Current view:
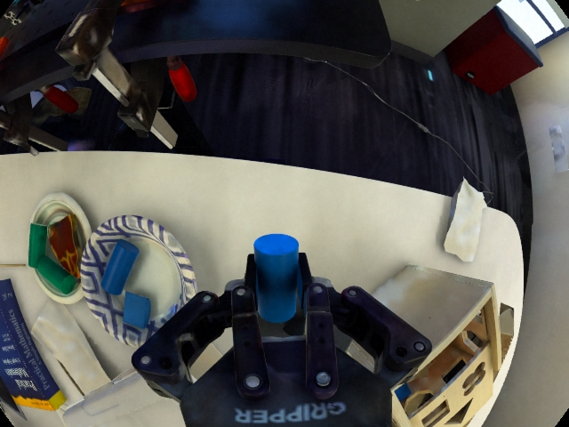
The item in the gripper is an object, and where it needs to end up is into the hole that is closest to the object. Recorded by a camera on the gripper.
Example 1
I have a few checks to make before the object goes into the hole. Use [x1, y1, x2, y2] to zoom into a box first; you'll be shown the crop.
[180, 210, 340, 370]
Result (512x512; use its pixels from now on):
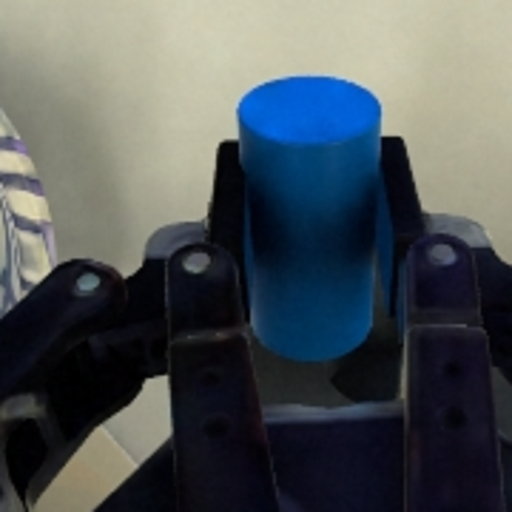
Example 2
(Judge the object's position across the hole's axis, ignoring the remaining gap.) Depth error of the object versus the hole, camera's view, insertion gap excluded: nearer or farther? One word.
nearer
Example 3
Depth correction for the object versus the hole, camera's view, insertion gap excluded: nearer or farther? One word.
farther
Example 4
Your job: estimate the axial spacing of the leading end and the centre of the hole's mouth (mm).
16
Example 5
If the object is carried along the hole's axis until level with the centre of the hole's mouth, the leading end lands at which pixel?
(312, 358)
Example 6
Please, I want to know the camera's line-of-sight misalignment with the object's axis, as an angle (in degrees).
45
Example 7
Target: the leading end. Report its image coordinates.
(311, 319)
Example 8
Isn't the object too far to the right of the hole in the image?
No
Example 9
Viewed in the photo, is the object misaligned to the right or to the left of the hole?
Left
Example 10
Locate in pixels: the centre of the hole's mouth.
(390, 356)
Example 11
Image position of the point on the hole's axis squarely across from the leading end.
(393, 316)
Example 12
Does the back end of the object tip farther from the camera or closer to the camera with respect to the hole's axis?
Farther
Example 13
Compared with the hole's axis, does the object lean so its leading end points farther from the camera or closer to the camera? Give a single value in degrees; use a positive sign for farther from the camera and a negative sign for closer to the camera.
-6
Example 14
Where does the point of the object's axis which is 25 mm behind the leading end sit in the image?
(310, 241)
